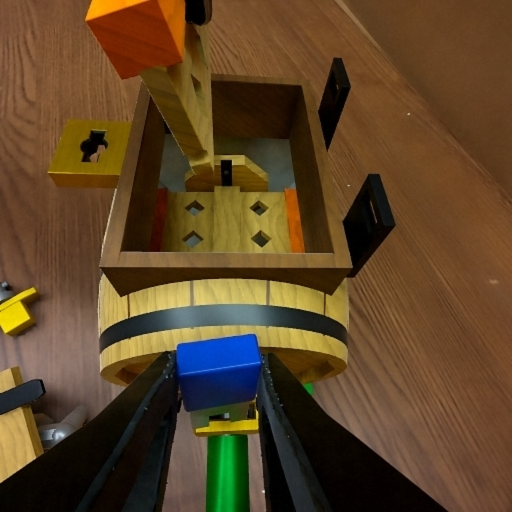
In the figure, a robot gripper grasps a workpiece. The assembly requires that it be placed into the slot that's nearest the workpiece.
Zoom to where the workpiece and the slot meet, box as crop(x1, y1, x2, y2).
crop(100, 280, 310, 490)
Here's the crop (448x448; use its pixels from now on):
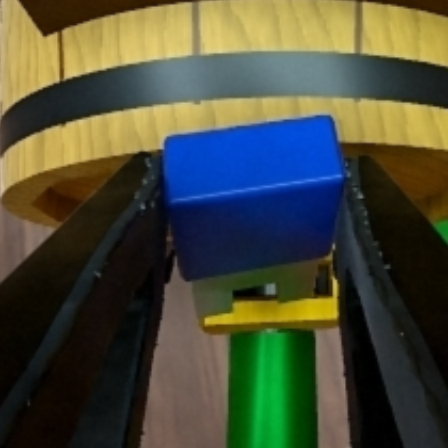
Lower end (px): [254, 302]
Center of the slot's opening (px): [274, 281]
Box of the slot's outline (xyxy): [217, 263, 330, 299]
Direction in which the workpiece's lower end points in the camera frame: [-0.08, 0.72, 0.69]
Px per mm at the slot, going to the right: 5.2
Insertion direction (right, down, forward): [-0.09, 0.50, 0.86]
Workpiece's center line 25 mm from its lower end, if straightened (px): [253, 292]
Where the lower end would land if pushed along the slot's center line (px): [255, 305]
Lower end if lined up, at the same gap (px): [275, 276]

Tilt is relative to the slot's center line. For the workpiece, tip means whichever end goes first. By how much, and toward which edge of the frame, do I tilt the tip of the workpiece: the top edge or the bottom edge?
15.5° toward the top edge

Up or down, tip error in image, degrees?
Down 15.5°

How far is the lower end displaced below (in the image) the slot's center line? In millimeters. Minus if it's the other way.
4

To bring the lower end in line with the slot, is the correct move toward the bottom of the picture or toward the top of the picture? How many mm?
Up, 4 mm

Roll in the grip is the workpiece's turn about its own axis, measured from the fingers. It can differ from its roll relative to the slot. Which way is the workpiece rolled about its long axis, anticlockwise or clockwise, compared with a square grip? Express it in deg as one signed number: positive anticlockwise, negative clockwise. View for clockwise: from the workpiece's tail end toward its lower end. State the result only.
9.5

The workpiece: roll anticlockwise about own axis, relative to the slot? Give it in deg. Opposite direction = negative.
7.5

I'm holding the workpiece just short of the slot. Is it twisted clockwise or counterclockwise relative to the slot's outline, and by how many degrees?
Counterclockwise, 7.5 degrees.
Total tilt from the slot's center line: 15.5°
